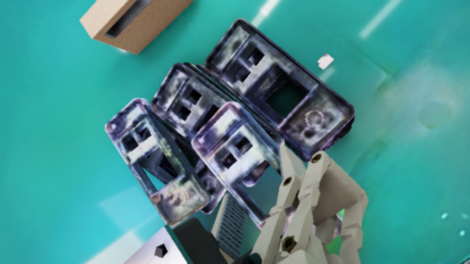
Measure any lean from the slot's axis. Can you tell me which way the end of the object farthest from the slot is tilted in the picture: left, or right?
Right

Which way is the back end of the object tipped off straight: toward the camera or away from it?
The back end is tipped toward the camera.

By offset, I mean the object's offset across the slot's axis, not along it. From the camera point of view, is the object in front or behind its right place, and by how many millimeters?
In front, 15.1 mm
